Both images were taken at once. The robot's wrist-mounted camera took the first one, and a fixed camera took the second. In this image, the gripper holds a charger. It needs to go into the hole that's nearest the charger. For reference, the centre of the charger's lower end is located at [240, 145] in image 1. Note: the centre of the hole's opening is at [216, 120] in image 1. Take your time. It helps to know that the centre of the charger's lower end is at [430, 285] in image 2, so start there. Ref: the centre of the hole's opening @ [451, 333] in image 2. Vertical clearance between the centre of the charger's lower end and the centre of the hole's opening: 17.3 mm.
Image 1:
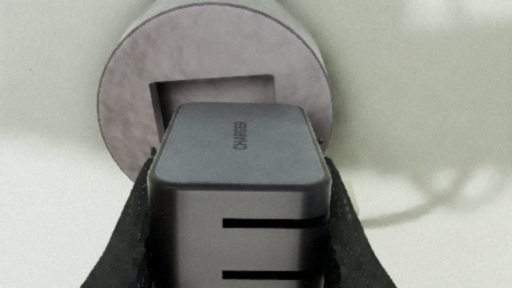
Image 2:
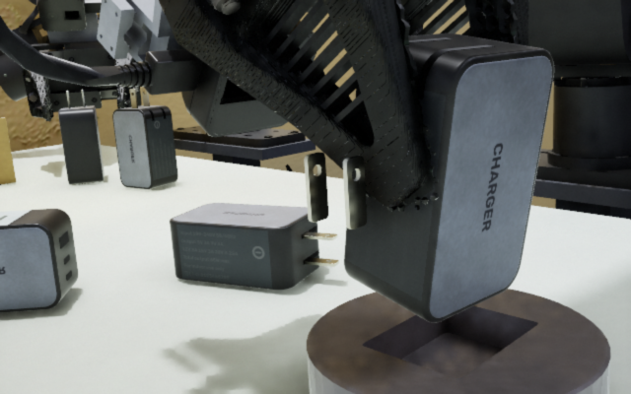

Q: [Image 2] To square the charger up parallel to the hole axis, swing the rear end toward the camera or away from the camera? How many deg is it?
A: 7° away
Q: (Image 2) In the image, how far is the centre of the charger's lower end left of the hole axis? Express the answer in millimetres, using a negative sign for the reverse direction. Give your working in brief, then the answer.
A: Leading end at [430, 285], hole at [451, 333]
Gap along the axis ≈ 17.3 mm
Pushed straight in, it lands at [431, 343]
Its miss has a component of 20.1 px left
Scale that way ≈ 3.56 px/mm
Offset = 20.1 / 3.56 = 5.6 mm
Answer: 5.6
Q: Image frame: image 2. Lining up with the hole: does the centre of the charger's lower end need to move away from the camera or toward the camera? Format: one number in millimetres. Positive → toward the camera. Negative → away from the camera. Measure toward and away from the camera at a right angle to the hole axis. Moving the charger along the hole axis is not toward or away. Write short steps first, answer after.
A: Image 2: leading end at [430, 285], hole at [451, 333]
Image 1: leading end at [240, 145], hole at [216, 120]
Let g be the gap along the axis, d the offset away from image 2's camera, and s the offset to the right in image 2
s ≈ -5.6 mm
In image 2 it looks 12.9 mm out along the axis: 0.91 g + 0.41 d + 0.01 s = 12.9
In image 1 it looks 8.8 mm across the axis (right is positive): -0.68 d - 0.73 s = 8.8
Solving: g = 17.4 mm, d = -6.9 mm
Answer: -6.9
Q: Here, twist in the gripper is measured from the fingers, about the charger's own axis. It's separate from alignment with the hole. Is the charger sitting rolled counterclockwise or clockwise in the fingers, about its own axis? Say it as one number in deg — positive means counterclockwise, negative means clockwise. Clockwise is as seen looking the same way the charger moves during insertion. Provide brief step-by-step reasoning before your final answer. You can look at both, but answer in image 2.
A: Across its leading end, its midline runs from [392, 265] to [473, 308]
Square in the fingers, that would run from [391, 266] to [473, 307]
So it's rolled about 1° clockwise
Answer: -1
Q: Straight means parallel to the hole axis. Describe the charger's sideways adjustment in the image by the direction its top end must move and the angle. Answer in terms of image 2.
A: Left, 8°
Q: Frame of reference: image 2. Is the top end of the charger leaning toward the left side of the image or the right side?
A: Right side
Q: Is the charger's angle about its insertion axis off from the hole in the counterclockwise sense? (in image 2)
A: No.
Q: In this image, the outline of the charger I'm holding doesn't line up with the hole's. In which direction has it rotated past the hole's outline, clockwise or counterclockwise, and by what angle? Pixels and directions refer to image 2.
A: Clockwise, 6°.
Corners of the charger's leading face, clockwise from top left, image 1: [188, 100], [293, 102], [289, 186], [189, 185]
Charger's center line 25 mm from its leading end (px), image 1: [239, 174]
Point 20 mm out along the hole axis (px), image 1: [212, 149]
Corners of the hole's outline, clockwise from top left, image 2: [360, 344], [445, 298], [540, 323], [459, 379]
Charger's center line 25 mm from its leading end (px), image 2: [440, 201]
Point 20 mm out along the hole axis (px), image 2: [450, 268]
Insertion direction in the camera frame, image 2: [0.06, 0.97, 0.22]
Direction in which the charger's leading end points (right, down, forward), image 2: [-0.05, 0.93, 0.36]
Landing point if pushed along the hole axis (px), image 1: [240, 120]
